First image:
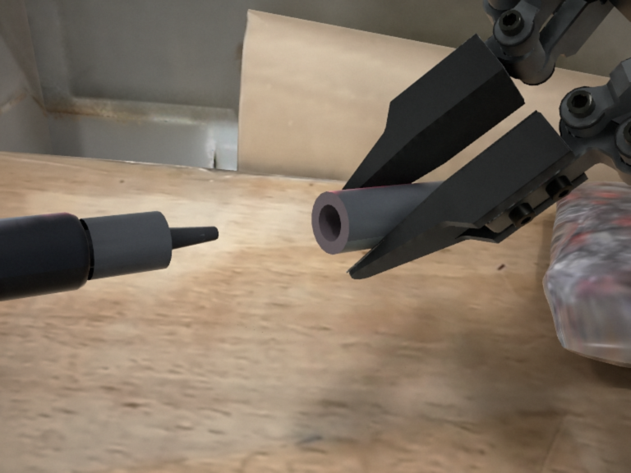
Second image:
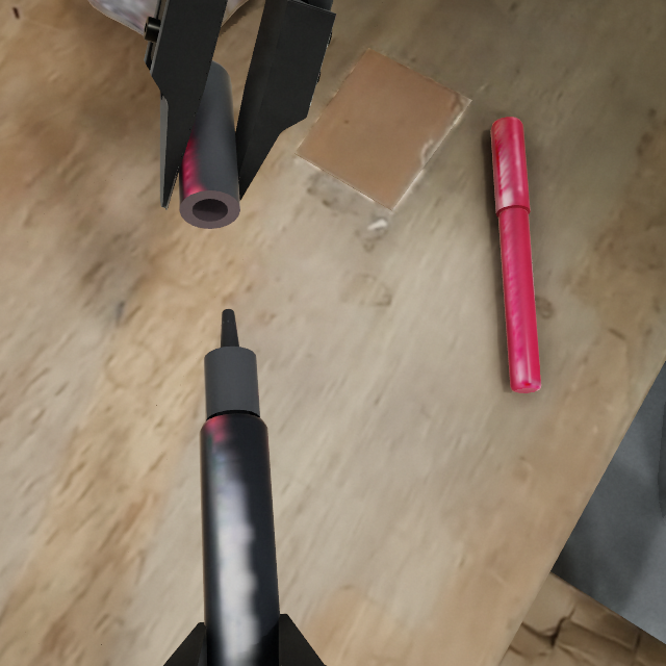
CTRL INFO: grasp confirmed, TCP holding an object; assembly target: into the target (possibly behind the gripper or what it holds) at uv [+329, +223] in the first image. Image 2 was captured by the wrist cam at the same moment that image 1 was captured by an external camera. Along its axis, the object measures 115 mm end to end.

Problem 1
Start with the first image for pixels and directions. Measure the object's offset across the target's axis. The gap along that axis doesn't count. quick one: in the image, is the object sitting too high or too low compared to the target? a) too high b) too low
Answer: a

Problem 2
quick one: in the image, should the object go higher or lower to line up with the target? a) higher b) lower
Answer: b

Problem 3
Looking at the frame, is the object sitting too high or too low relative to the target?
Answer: Too high

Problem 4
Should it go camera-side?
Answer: No.
